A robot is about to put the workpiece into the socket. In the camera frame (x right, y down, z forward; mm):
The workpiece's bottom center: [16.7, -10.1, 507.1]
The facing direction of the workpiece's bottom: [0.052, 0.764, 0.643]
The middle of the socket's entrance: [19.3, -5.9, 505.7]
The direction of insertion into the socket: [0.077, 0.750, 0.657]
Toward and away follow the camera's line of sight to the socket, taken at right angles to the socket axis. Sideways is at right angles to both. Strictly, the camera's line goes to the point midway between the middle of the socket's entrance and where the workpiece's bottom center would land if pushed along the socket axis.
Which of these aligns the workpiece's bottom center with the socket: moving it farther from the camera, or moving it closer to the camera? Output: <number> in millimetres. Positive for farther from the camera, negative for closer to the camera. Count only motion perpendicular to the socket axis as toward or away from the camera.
-3.8
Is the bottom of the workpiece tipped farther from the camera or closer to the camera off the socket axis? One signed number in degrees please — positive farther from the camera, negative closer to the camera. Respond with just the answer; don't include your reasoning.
-1
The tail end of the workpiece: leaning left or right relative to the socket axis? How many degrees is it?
1° right
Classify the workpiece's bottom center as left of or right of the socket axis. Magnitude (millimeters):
2.4 mm left
